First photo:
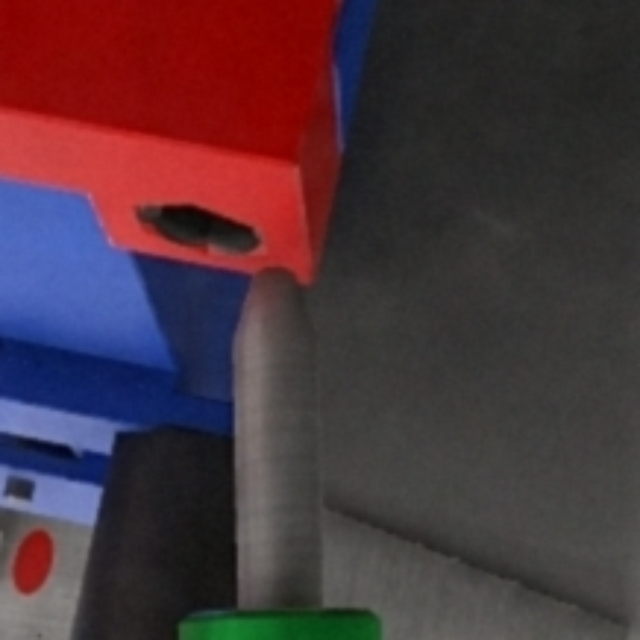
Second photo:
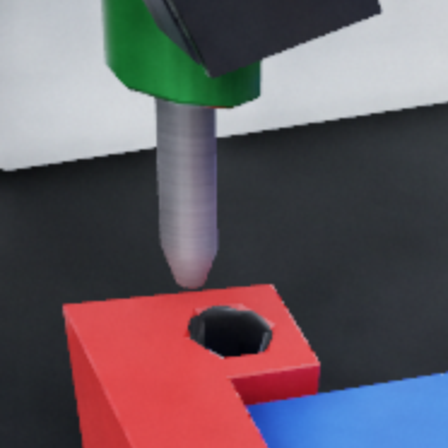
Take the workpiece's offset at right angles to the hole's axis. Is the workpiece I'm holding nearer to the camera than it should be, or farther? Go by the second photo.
It's farther than it should be.
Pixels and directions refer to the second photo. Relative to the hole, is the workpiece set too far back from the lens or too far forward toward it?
Too far back from the lens, 5.1 mm.
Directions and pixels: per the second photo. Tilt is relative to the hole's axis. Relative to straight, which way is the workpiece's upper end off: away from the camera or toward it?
Its upper end is off away from the camera.
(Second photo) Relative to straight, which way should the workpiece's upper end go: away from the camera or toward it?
Its upper end should go toward the camera.
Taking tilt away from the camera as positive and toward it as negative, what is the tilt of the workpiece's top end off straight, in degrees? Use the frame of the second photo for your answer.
+14°
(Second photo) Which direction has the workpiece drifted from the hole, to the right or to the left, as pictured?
It has drifted to the left.
